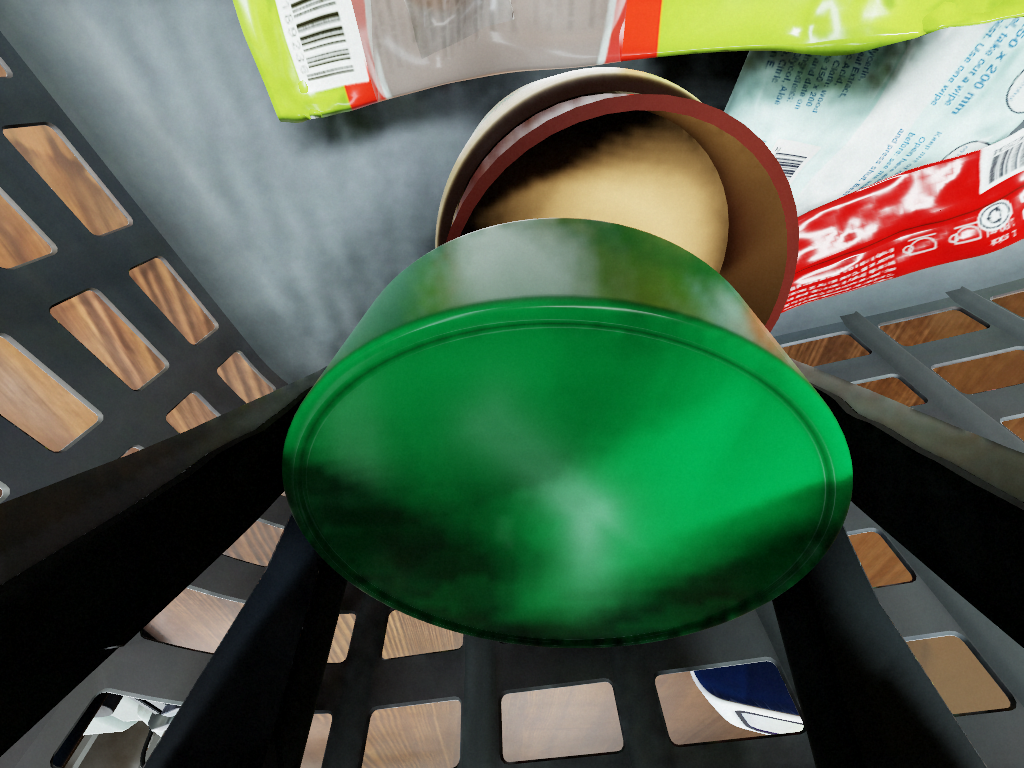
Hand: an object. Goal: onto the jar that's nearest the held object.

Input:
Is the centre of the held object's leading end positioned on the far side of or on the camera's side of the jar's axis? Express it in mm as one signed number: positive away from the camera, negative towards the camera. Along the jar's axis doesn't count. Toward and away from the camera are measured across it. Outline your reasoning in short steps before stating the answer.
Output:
Leading end at [549, 426], jar at [613, 308]
Gap along the axis ≈ 12.8 mm
Pushed straight on, it lands at [541, 380]
Its miss has a component of 47.6 px away from the camera
Scale that way ≈ 4.68 px/mm
Offset = 47.6 / 4.68 = 10.2 mm
So: 10.2
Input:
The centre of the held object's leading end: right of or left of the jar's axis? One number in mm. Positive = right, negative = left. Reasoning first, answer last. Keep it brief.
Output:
Leading end at [549, 426], jar at [613, 308]
Gap along the axis ≈ 12.8 mm
Pushed straight on, it lands at [541, 380]
Its miss has a component of 89.0 px left
Scale that way ≈ 5.64 px/mm
Offset = 89.0 / 5.64 = 15.8 mm
So: -15.8
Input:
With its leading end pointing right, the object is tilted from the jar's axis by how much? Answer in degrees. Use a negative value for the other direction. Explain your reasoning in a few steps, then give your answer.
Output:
Leading end at [549, 426]
20 mm back along its center line: [548, 535]
If it were straight, that would be at [565, 534]
The difference has a component of 16.3 px left
At about 7.9 px/mm, that's 16.3 / 7.9 = 2.1 mm
Its back end leans asin(2.1 / 20) = 6° that way, so its leading end points right
So: 6
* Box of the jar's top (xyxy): [439, 92, 797, 435]
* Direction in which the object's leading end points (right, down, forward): [0.07, -0.60, 0.79]
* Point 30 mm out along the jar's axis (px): [677, 429]
